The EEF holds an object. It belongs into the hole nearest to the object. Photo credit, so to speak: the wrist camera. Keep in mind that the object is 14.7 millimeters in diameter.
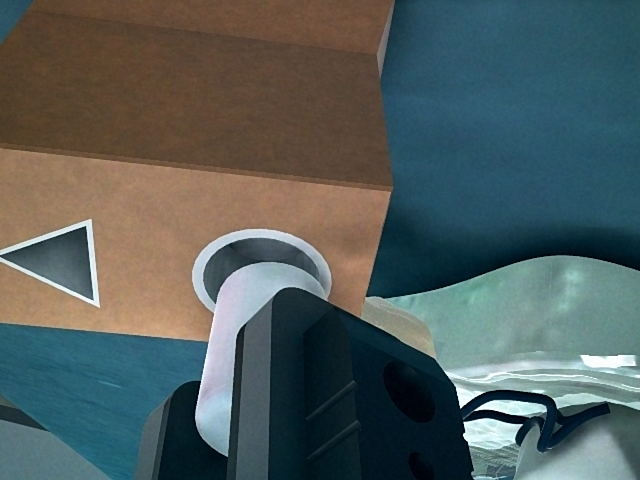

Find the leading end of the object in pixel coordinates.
(273, 298)

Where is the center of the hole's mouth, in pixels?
(262, 282)

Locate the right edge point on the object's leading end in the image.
(328, 303)

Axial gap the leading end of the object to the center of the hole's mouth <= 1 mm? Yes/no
Yes

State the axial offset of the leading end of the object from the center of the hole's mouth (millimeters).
0.7 mm

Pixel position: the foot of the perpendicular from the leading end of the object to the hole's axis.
(261, 285)

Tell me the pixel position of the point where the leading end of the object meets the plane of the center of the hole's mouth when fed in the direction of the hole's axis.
(273, 294)

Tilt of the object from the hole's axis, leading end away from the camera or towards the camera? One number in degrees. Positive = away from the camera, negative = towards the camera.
0

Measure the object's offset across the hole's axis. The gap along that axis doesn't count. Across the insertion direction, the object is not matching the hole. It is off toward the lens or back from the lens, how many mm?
Back from the lens, 2.2 mm.

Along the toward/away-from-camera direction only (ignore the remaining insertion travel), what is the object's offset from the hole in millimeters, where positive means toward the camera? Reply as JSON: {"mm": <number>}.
{"mm": -2.2}

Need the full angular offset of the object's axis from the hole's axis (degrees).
2°
